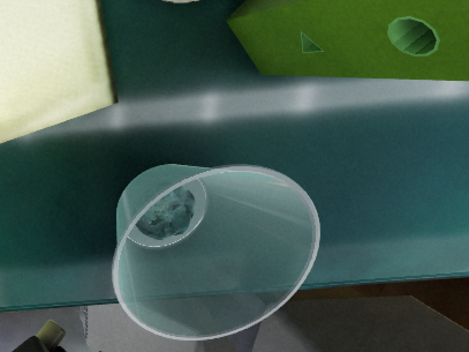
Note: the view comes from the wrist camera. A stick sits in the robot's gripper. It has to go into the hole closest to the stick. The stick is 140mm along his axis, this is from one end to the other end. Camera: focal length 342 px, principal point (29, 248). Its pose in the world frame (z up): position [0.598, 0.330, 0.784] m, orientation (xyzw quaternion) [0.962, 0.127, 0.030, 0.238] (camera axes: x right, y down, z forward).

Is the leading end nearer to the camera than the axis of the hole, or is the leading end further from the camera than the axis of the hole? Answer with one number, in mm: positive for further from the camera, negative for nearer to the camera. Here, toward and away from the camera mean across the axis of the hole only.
0.2
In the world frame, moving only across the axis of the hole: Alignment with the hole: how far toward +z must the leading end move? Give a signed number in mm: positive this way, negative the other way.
-0.7
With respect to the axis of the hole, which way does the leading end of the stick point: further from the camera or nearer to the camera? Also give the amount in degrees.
27° further
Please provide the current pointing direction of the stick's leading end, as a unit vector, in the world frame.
[0.44, 0.74, -0.51]
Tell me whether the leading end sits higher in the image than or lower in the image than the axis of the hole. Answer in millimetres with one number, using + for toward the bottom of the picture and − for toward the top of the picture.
1.6
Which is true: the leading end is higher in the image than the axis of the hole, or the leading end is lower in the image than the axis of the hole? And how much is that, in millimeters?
1.6 mm lower
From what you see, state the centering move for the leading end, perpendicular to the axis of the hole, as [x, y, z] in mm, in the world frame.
[-1.3, 0.7, -0.7]
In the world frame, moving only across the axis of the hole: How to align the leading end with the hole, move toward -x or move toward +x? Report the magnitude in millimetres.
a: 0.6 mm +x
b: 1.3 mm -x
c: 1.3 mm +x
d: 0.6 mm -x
b
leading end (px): (58, 325)
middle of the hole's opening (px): (412, 37)
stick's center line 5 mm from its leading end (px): (50, 336)
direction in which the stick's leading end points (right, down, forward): [0.61, -0.77, 0.17]
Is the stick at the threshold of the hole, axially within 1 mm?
no
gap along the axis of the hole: 123.6 mm
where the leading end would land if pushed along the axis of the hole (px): (417, 41)
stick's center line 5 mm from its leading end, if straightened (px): (48, 332)
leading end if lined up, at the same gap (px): (55, 321)
